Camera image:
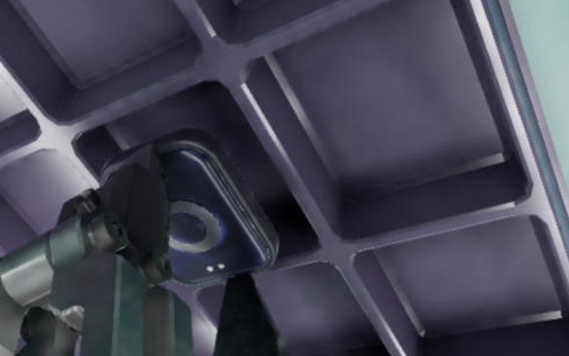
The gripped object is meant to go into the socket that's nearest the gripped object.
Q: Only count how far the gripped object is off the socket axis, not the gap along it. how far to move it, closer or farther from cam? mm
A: farther, 2.6 mm

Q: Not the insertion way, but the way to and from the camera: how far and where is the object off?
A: 2.6 mm too close to the camera
